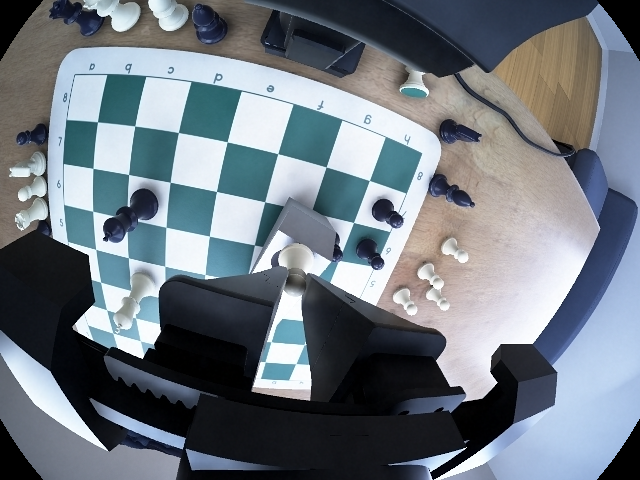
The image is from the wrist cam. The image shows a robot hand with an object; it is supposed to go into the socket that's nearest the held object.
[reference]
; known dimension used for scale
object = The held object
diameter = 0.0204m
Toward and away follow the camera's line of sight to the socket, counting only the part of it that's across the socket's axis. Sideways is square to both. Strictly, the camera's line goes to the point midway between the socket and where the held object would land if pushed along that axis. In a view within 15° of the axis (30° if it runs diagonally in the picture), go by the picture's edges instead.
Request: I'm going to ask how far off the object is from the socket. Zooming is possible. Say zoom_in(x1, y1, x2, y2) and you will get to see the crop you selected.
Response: zoom_in(240, 220, 340, 320)
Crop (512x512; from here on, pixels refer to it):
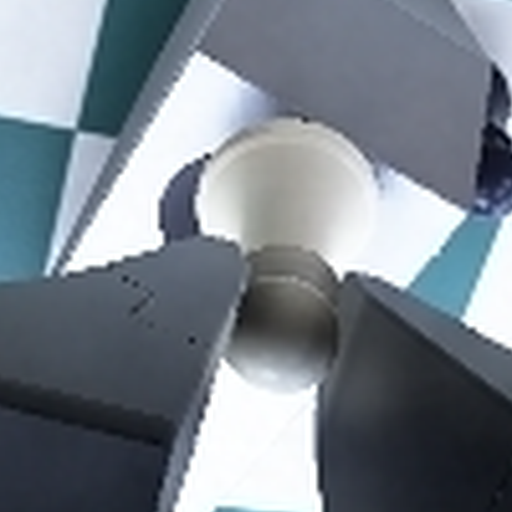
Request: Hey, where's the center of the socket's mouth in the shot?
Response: (247, 230)
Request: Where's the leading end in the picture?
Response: (288, 193)
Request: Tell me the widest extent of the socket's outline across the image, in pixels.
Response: 186
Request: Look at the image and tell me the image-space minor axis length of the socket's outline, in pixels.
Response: 145
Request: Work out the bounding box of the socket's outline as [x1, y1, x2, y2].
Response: [158, 151, 339, 303]
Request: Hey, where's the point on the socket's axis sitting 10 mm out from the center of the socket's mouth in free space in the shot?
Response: (227, 280)
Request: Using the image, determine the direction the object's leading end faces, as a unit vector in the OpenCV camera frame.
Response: [-0.05, -0.46, 0.89]
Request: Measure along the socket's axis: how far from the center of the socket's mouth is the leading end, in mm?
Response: 3.2 mm
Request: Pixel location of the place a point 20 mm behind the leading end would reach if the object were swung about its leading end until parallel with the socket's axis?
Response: (248, 302)
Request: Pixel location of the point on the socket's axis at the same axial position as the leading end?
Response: (241, 245)
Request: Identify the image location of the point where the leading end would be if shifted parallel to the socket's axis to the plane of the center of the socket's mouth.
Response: (293, 178)
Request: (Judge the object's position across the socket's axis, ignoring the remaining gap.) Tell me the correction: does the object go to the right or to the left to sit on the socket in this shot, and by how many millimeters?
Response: To the left, 2.9 millimeters
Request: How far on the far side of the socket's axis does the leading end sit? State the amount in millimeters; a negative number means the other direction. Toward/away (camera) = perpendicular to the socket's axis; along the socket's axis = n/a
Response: -9.6
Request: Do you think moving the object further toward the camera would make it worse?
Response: Yes
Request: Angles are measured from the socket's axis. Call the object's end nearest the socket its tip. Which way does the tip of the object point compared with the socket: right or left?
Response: Left
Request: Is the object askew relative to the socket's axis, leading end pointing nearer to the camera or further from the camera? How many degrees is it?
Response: 6.2° further
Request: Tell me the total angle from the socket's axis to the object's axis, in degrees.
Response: 10.6
